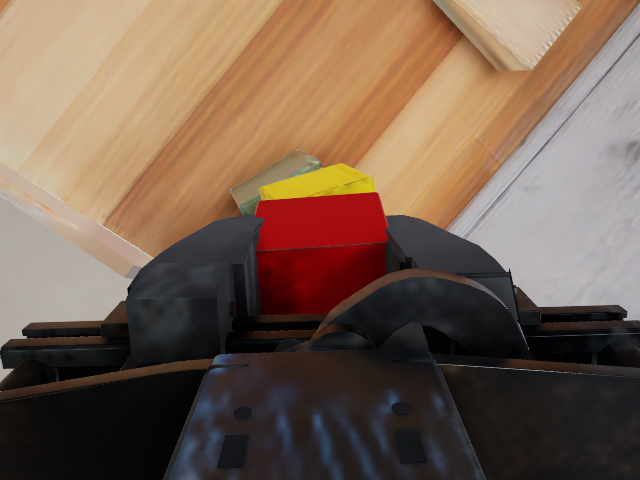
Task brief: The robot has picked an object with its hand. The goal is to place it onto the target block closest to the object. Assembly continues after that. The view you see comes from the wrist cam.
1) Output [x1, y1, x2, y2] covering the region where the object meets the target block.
[190, 60, 500, 370]
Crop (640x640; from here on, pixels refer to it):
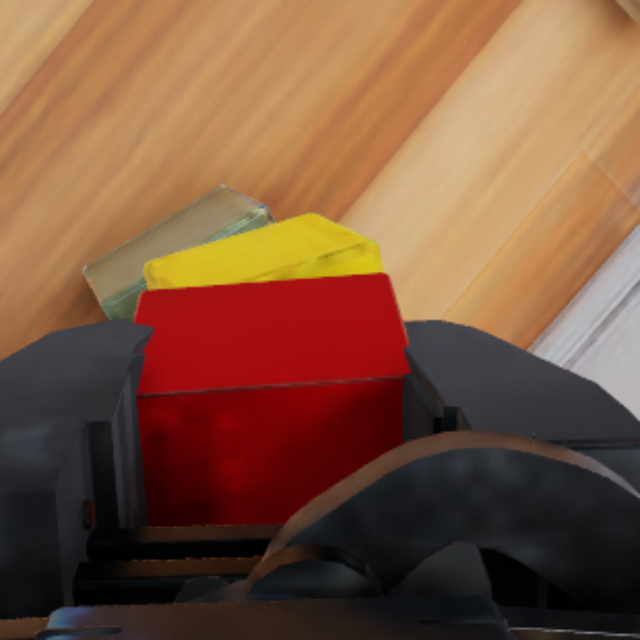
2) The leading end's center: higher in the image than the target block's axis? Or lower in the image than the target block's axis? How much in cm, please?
higher, 0.23 cm
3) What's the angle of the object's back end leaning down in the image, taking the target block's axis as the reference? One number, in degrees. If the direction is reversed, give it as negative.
9
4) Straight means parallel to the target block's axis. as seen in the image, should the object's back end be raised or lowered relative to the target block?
it should be raised.
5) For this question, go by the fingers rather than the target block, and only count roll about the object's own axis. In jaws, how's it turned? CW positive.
-3°
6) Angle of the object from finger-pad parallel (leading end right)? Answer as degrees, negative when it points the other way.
0
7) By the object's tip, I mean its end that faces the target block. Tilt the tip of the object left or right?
Left
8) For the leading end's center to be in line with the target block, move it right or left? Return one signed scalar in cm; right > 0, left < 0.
0.83
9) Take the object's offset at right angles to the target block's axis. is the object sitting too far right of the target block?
no
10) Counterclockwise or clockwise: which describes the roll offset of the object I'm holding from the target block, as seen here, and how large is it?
Clockwise, 8°.
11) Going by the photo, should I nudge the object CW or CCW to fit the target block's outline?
Nudge it 8° CCW.
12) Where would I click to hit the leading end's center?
(273, 386)
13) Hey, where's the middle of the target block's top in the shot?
(305, 371)
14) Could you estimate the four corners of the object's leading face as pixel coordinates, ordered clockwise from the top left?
(139, 289), (389, 270), (396, 476), (166, 492)
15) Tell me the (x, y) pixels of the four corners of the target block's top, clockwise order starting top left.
(177, 301), (382, 239), (422, 434), (230, 499)
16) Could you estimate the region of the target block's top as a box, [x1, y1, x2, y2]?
[177, 239, 422, 499]
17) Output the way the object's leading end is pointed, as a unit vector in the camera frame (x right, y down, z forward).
[0.00, -0.42, 0.91]
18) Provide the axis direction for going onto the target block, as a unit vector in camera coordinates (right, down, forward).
[-0.27, -0.27, 0.93]
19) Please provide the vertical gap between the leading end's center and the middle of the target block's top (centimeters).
1.33 cm
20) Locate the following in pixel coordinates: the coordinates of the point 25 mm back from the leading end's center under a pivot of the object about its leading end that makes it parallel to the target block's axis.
(339, 455)
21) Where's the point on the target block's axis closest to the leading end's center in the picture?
(337, 399)
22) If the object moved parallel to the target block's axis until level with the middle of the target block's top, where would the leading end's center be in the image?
(246, 358)
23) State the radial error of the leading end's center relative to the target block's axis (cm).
0.87 cm
